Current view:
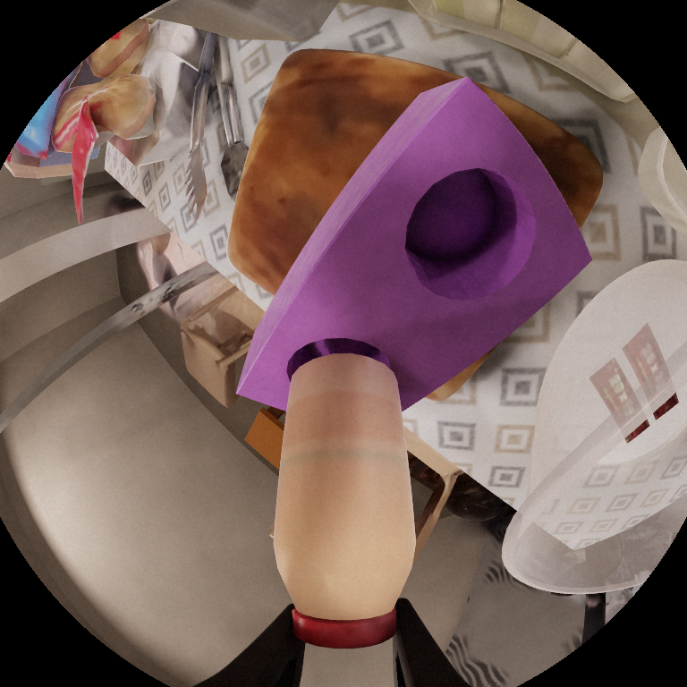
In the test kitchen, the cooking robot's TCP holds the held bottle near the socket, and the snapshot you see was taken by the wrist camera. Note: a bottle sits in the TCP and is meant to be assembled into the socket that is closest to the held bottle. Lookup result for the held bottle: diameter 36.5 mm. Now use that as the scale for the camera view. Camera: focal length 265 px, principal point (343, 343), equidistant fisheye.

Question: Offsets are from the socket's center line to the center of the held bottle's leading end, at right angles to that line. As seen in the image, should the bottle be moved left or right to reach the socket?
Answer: Left
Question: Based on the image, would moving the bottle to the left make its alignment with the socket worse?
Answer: No
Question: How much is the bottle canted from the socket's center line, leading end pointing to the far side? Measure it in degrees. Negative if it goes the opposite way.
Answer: -1.0
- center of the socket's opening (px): (338, 375)
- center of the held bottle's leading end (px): (343, 383)
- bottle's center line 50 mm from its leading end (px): (344, 533)
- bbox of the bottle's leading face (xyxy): [294, 350, 393, 407]
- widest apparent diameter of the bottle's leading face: 99 px
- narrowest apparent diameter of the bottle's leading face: 57 px
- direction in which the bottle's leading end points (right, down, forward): [0.00, -0.73, 0.69]
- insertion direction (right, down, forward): [-0.01, -0.71, 0.70]
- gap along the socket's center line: 3.7 mm
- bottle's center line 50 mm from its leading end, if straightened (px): (345, 533)
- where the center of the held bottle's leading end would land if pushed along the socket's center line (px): (343, 374)
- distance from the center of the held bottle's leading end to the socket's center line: 1.8 mm
